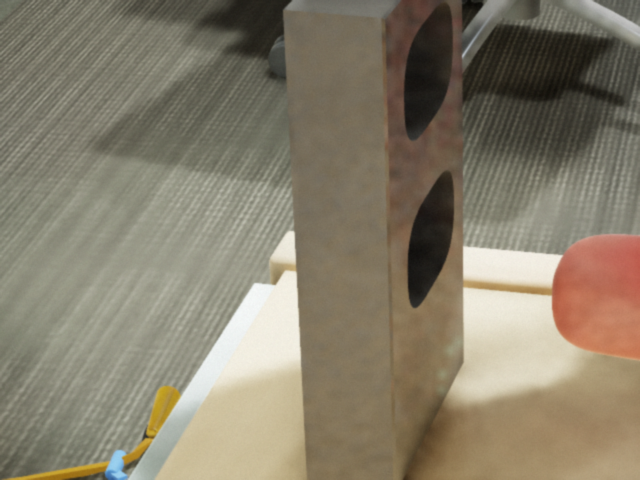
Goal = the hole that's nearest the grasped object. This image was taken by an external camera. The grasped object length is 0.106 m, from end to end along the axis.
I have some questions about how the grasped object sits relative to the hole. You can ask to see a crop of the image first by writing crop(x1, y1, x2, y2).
crop(330, 120, 640, 430)
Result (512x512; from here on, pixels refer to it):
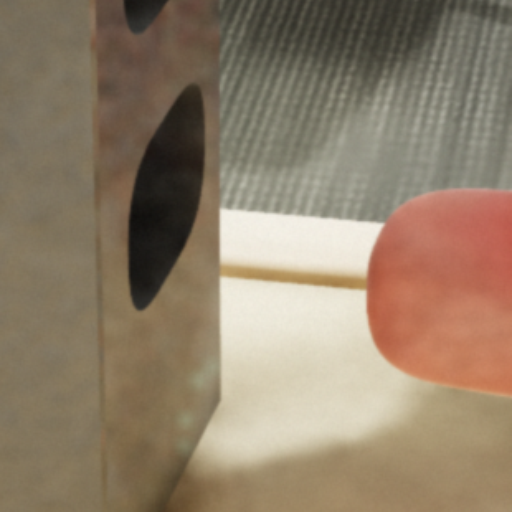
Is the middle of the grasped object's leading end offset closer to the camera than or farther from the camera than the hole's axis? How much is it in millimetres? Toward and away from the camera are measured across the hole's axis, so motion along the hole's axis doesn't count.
7 mm farther
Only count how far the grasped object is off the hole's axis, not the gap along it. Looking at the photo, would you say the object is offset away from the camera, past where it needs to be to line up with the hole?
Yes
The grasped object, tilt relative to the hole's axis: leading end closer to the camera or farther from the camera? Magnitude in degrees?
0.4 deg closer
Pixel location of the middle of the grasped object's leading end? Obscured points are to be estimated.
[370, 274]
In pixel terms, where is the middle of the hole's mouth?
[167, 195]
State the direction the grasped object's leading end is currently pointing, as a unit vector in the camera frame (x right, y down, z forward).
[-0.95, -0.11, 0.30]
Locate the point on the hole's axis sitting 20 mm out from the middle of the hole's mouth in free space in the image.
[307, 211]
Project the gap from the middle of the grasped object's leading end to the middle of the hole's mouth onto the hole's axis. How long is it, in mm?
28 mm
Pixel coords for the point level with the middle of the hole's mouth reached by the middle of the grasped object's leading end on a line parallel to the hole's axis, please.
[173, 250]
